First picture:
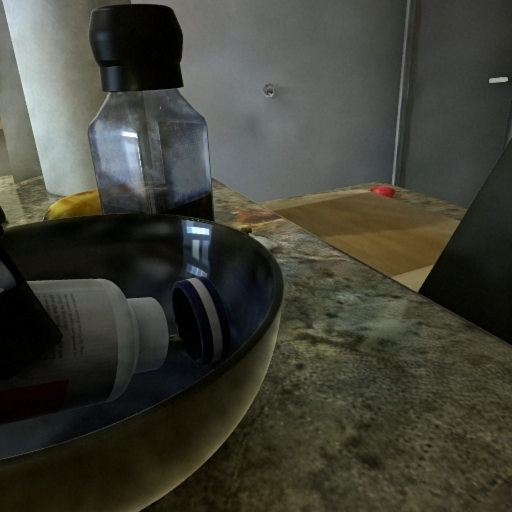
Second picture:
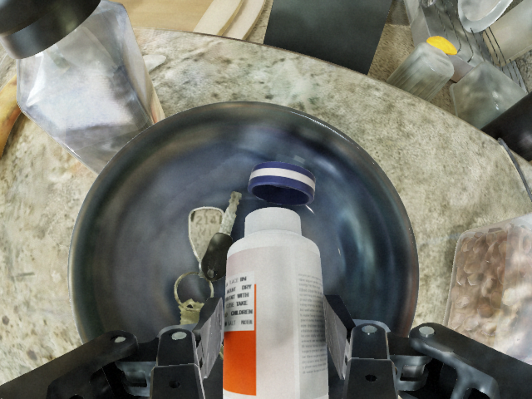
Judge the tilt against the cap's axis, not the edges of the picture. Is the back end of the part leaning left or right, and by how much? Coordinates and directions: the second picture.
Right, 10°

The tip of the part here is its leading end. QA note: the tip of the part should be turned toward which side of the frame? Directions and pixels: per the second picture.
Right

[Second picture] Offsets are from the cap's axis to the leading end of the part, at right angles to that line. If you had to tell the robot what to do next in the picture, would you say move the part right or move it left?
I'd say move it right.

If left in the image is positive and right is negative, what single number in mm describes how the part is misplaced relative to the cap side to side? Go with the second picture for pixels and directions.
+1.8 mm

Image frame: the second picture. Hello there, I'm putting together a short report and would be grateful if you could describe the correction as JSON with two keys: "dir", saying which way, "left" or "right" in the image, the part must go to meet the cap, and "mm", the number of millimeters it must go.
{"dir": "right", "mm": 1.8}

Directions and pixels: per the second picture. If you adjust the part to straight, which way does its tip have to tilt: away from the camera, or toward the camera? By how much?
Toward the camera, 16 degrees
